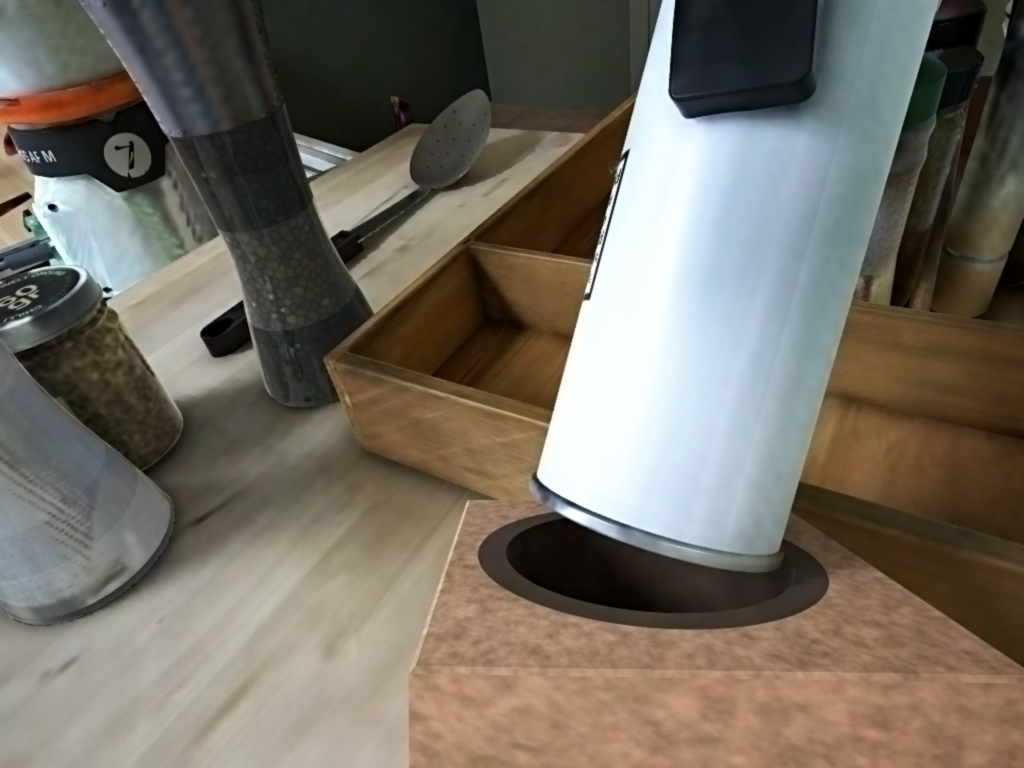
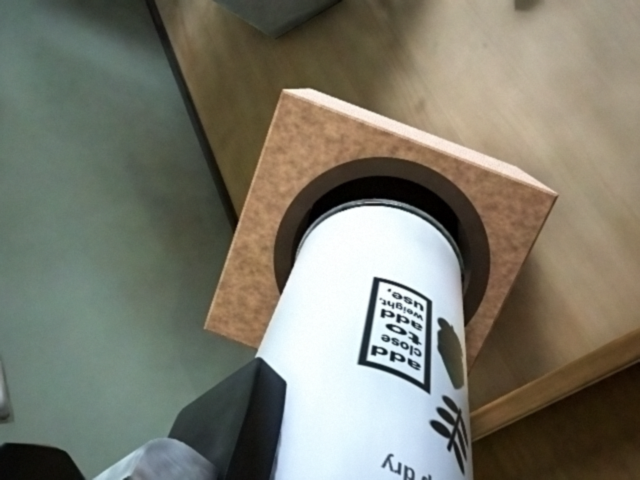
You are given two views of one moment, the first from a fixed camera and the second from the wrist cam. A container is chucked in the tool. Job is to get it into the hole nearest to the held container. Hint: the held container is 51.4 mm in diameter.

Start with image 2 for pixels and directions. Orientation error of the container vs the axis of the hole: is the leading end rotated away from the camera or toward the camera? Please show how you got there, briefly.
If it were straight, the container would be seen about 19° from end-on
It's seen about 33° from end-on
Its rear end leans 33 - 19 = 14° away from the camera, so its leading end points toward the camera
So: Toward
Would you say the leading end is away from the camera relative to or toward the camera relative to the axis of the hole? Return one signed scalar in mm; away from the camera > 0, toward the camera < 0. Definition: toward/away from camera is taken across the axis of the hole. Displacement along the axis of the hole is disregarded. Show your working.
Image 2: leading end at (377, 274), hole at (379, 265)
Image 1: leading end at (649, 519), hole at (644, 552)
Let g be the gap along the axis, d the offset away from image 2's camera, and s the offset to the right in image 2
s ≈ -0.3 mm
In image 2 it looks 3.0 mm out along the axis: 0.3 g + 0.95 d = 3.0
In image 1 it looks 6.8 mm out along the axis: 0.95 g + 0.15 d + 0.29 s = 6.8
Solving: g = 7.1 mm, d = 0.9 mm
So: +0.9
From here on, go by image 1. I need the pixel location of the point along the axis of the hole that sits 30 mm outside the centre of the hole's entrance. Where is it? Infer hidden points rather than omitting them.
(647, 408)
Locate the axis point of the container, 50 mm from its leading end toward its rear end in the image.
(715, 281)
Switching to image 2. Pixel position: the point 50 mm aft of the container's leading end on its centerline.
(357, 390)
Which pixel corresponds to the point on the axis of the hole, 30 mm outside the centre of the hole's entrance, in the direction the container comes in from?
(376, 298)
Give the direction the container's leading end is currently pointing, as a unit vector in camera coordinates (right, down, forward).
[0.18, -0.48, 0.86]
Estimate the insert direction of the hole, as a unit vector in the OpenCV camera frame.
[0.12, -0.26, 0.96]
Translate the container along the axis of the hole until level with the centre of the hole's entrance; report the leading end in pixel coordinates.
(378, 267)
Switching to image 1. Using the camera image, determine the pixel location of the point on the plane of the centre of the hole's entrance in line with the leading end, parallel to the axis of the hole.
(648, 552)
